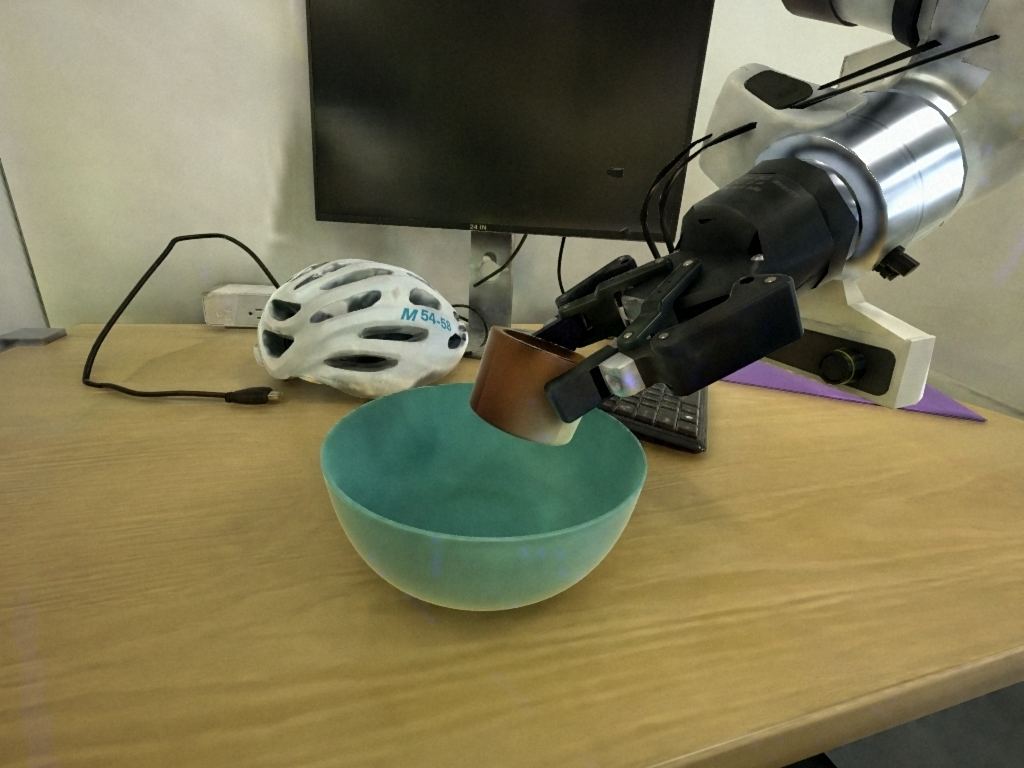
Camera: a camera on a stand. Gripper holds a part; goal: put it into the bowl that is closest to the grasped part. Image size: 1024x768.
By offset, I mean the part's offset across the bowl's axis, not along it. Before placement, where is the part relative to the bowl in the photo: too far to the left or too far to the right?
It's too far to the right.
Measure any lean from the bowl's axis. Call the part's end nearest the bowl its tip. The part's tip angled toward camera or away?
toward
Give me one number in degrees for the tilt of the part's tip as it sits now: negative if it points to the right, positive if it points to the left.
+17°
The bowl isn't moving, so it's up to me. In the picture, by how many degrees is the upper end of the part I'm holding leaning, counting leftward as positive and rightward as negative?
-17°
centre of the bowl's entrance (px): [487, 435]
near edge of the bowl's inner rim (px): [474, 536]
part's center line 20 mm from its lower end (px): [531, 388]
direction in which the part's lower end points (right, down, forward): [-0.34, 0.92, 0.20]
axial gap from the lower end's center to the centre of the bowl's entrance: 9.3 mm
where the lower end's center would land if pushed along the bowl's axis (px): [517, 437]
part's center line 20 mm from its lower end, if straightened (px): [521, 387]
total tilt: 18 deg
